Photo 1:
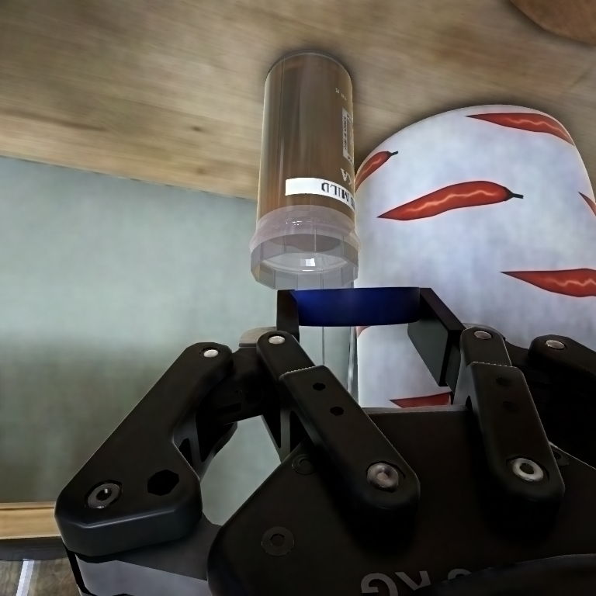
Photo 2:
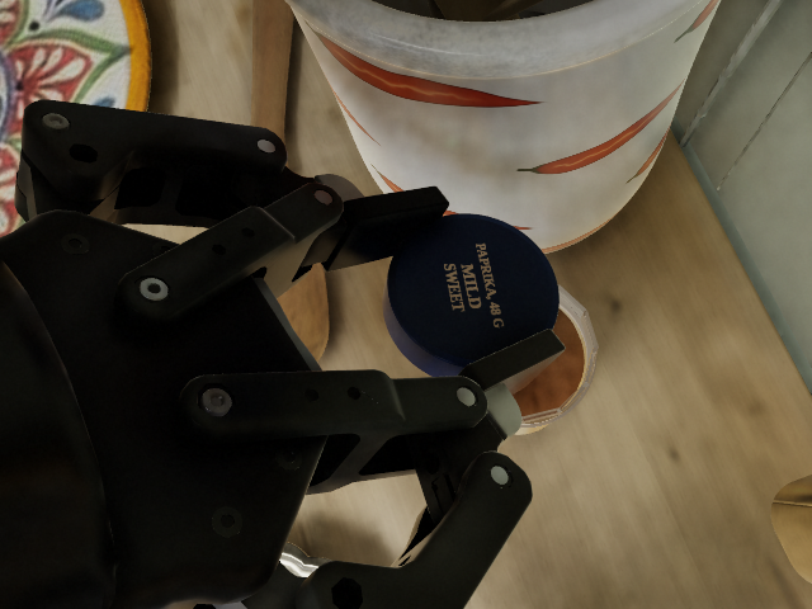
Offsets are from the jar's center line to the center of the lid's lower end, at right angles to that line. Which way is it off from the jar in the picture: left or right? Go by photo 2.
Left
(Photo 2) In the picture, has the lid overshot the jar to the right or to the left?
It has overshot to the left.
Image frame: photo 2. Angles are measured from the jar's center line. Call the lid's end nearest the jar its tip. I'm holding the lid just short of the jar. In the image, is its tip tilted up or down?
Down
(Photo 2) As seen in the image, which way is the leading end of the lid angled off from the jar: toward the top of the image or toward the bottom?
bottom
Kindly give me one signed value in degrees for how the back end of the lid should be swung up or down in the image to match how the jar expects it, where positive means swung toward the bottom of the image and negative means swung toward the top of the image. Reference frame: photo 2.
+13.8°
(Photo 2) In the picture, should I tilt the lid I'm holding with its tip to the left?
No
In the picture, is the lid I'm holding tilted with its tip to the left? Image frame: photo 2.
Yes
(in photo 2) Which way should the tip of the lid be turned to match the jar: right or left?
Right
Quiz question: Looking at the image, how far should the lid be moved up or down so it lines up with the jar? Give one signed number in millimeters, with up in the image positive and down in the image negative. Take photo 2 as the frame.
-11.0 mm
